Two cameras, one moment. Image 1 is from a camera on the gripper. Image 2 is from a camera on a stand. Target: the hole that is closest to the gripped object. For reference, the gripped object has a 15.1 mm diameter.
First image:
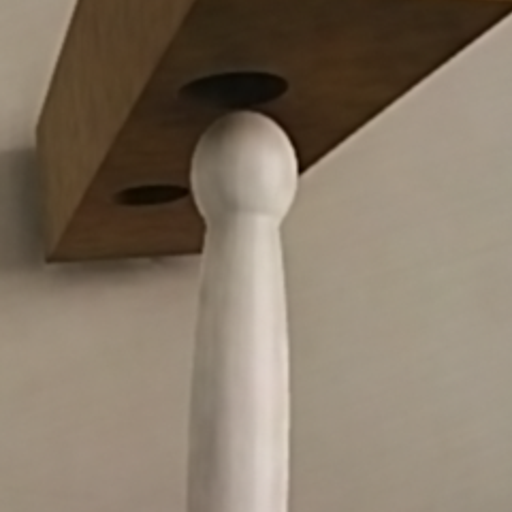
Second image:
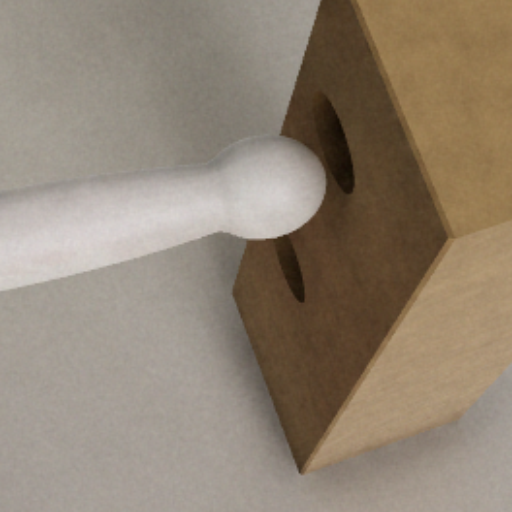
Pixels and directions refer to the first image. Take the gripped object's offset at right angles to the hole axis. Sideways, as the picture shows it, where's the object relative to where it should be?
Too far right
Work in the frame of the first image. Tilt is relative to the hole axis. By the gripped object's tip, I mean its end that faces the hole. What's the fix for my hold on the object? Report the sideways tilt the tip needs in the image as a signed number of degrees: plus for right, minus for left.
-7°
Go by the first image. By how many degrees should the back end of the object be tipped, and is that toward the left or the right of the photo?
7°, toward the right.
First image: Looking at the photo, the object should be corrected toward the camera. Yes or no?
Yes
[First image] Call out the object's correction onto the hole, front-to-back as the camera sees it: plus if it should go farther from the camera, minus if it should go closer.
-5.1 mm
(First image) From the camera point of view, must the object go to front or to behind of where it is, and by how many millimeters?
To front, 5.1 mm
